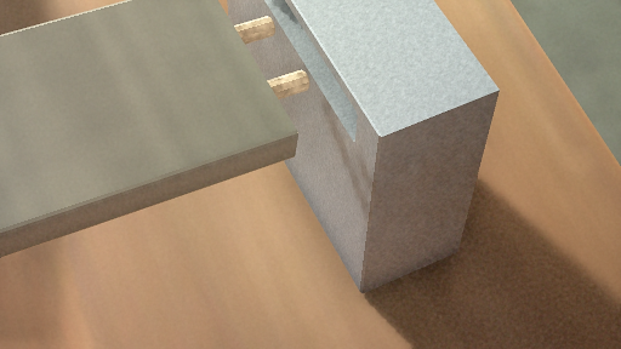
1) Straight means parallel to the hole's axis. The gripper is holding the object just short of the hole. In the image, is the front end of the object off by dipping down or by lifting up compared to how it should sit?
down
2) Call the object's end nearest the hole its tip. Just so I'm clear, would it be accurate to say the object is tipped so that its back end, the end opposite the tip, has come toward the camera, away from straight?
Yes
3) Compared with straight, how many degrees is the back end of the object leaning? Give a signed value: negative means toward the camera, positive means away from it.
-4°
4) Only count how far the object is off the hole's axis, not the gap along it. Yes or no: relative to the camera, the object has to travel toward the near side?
No
